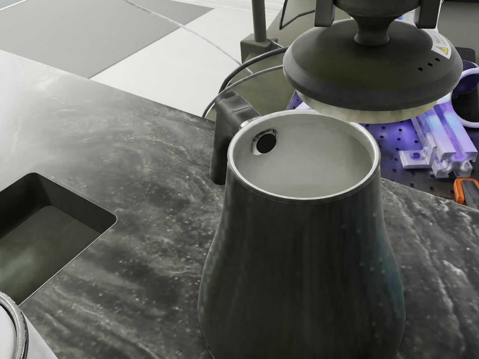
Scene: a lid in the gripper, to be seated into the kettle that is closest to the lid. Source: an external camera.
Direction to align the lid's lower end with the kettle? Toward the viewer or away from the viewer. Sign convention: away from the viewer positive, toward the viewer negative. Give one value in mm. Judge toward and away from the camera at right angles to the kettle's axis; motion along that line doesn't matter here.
-10

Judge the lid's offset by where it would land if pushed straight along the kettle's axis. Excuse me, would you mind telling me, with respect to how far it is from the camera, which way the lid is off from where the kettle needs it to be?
Too far from the camera

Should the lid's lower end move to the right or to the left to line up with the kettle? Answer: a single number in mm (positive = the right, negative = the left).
-29

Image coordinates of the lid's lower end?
(365, 84)

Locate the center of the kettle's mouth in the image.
(302, 148)

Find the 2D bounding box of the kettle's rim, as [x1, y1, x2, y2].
[232, 110, 375, 197]

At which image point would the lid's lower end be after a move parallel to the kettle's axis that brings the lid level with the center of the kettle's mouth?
(358, 140)

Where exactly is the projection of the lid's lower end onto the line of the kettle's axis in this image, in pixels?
(303, 93)

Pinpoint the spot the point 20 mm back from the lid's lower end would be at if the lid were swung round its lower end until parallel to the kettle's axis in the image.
(370, 45)
